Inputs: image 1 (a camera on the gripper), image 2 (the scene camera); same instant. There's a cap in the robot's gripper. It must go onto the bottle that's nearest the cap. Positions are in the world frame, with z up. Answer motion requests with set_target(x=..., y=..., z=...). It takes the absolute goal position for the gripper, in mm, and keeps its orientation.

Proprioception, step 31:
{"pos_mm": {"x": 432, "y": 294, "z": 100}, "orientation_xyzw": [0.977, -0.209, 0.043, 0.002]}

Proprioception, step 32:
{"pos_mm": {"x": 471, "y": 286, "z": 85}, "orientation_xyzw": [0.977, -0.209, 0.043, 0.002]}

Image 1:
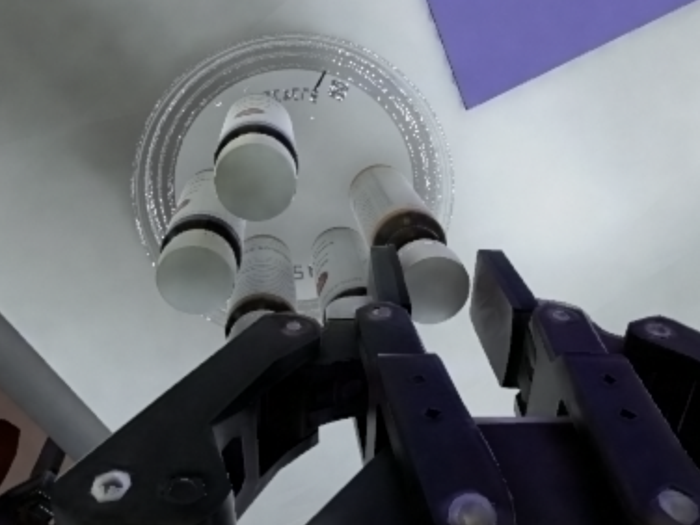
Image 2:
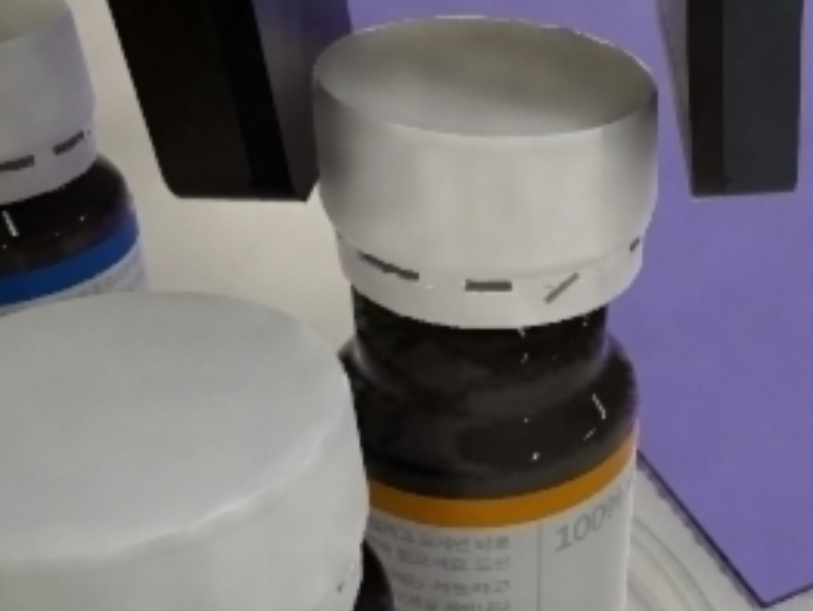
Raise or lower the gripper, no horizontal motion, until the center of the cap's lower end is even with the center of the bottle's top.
set_target(x=471, y=286, z=81)

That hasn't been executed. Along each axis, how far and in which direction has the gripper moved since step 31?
{"x": 39, "y": -8, "z": -15}

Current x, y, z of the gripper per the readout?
{"x": 471, "y": 286, "z": 85}

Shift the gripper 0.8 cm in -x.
set_target(x=463, y=286, z=85)
